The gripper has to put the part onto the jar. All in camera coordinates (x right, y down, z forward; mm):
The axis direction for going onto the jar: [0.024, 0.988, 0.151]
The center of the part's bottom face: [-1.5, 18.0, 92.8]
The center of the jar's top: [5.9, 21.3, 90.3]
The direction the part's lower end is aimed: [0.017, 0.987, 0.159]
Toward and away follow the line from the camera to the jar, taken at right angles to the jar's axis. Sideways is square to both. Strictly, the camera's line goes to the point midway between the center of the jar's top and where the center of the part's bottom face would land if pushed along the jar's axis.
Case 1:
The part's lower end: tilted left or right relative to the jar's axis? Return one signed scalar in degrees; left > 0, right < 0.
0

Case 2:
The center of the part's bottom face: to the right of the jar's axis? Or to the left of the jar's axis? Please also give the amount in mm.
left, 7.4 mm

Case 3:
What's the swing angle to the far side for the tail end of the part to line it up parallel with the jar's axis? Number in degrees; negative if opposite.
0

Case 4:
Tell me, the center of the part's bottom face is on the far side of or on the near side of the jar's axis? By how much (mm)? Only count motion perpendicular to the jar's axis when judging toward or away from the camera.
far side, 2.9 mm
